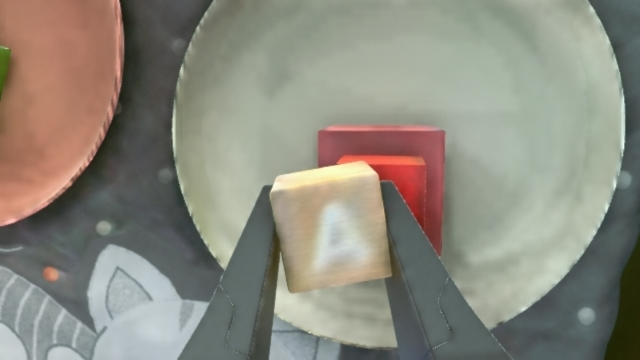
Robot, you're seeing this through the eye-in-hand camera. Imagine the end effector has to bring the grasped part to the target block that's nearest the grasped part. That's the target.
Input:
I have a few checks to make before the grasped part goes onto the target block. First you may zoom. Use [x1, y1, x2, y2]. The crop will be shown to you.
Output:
[140, 60, 440, 360]
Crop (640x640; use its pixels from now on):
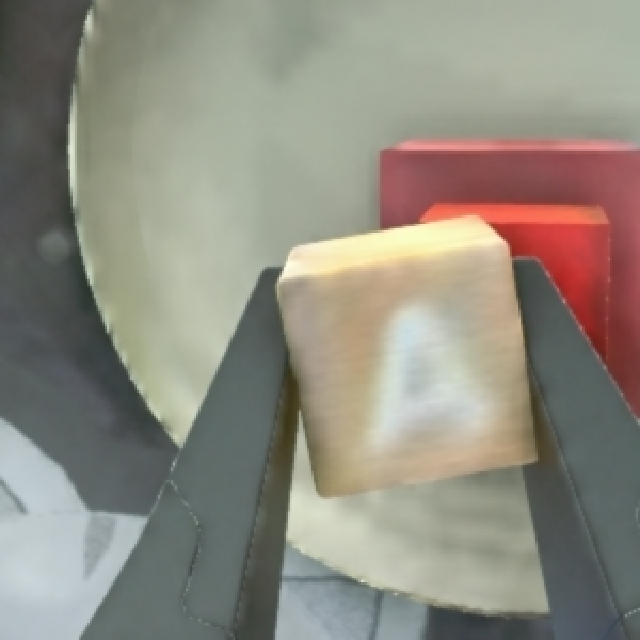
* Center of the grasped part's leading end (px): (401, 322)
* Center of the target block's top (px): (511, 316)
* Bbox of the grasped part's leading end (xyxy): [289, 212, 510, 430]
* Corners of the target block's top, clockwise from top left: (415, 220), (611, 222), (606, 412), (416, 405)
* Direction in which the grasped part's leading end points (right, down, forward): [-0.03, -0.15, 0.99]
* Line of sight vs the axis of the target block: 12°
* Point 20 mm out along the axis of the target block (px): (508, 347)
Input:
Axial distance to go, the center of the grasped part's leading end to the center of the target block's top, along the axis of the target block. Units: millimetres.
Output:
Can't tell exactly from nearly end-on: probably 0 to 17 mm. A look from the side would help.
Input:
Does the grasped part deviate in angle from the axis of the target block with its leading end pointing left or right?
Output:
Left
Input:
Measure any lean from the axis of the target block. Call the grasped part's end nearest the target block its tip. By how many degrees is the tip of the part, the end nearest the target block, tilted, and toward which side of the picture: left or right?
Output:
10° to the left
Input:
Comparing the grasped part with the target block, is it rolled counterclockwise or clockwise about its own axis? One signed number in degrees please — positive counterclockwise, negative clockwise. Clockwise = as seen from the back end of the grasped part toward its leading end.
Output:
9
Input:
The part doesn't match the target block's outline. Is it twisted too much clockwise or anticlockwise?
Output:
anticlockwise
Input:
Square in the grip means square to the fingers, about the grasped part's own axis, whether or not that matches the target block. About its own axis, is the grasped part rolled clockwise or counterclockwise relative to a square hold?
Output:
Counterclockwise
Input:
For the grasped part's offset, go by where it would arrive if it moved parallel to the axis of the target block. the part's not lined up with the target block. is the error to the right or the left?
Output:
to the left
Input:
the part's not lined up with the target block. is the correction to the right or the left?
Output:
to the right
